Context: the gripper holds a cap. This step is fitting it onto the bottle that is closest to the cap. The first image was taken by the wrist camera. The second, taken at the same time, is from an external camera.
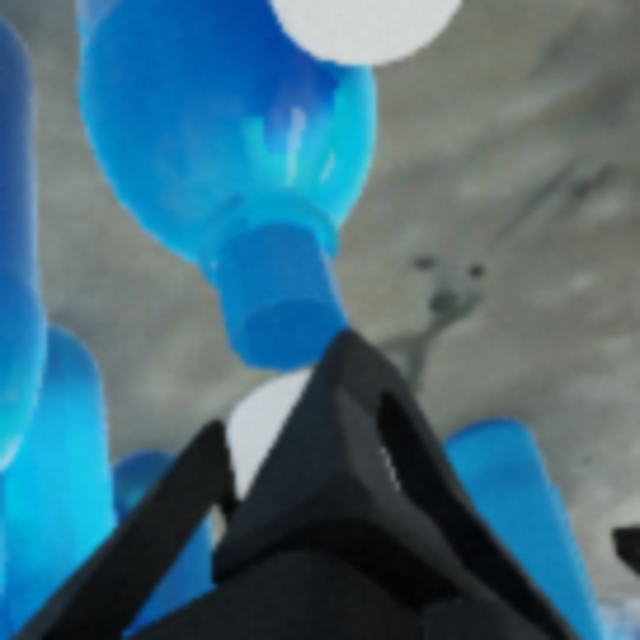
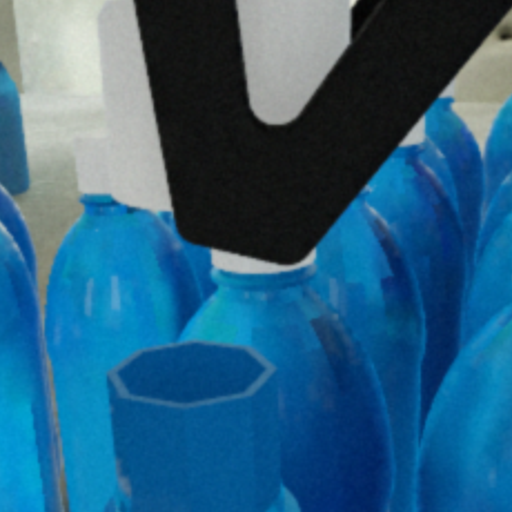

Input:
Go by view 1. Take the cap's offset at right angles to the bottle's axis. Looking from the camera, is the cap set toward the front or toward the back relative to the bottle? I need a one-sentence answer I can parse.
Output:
It is set toward the front.
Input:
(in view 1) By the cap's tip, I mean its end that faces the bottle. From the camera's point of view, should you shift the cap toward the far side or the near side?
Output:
The far side
